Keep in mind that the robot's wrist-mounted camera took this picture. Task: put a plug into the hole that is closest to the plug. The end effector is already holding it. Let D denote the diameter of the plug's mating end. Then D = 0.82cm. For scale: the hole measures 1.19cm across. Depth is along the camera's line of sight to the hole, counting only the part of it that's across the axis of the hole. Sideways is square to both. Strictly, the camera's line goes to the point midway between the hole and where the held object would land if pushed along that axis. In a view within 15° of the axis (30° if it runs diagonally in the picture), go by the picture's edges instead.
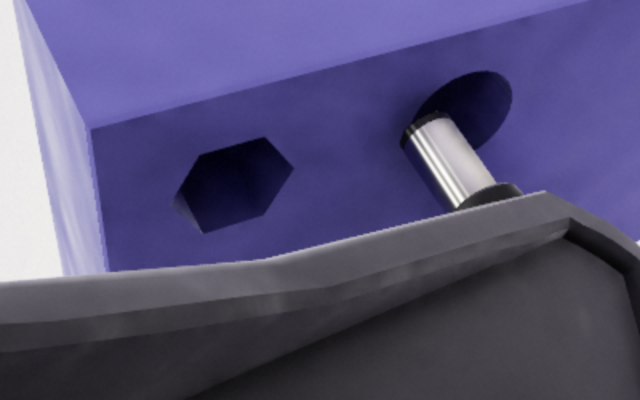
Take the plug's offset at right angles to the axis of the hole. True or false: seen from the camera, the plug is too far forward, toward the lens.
True
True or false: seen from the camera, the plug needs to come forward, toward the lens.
False
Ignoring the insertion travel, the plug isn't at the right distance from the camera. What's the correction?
Move it farther from the camera.
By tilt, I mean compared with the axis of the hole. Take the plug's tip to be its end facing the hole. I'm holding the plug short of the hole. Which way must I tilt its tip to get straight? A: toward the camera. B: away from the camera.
B
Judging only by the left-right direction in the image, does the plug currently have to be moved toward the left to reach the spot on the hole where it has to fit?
No
